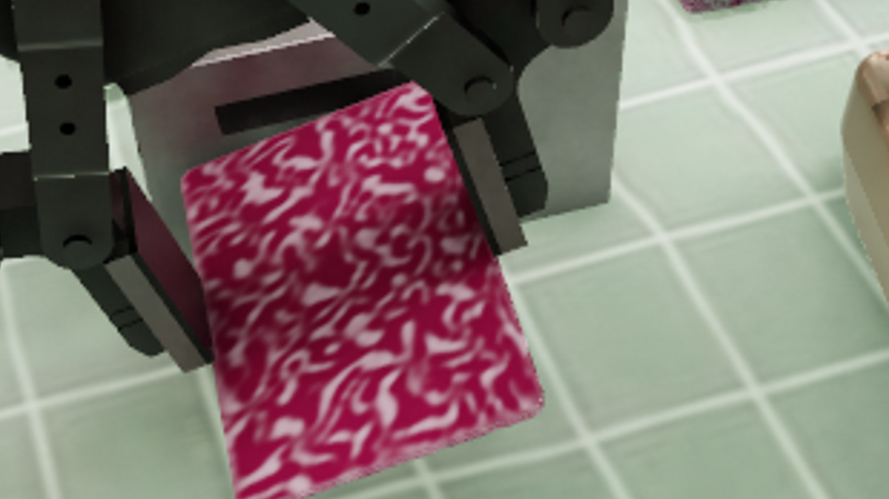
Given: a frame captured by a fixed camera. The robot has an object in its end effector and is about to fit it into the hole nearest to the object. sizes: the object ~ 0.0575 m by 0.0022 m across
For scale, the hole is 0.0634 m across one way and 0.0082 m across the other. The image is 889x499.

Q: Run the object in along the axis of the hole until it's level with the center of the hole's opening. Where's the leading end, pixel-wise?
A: (303, 113)
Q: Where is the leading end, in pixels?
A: (307, 123)
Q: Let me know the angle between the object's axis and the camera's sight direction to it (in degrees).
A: 43
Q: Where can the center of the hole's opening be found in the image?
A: (363, 89)
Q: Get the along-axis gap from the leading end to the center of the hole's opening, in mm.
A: 3.2
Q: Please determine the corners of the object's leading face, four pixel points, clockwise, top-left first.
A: (183, 168), (429, 71), (432, 78), (187, 174)
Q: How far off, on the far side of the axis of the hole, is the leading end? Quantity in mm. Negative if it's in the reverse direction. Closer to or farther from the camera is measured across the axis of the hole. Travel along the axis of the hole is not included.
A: 0.1
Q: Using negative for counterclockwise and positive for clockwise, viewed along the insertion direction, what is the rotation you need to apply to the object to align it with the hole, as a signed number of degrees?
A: +15°
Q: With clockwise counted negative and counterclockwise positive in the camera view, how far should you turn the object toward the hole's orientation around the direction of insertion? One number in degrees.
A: -15°
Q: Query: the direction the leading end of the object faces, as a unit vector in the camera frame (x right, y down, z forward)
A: [-0.17, -0.77, 0.62]
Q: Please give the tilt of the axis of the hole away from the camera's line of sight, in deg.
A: 41
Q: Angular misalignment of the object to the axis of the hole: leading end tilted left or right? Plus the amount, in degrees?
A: 4 degrees right
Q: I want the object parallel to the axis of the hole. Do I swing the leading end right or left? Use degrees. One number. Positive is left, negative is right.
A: 4
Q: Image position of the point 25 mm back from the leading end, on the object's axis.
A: (328, 207)
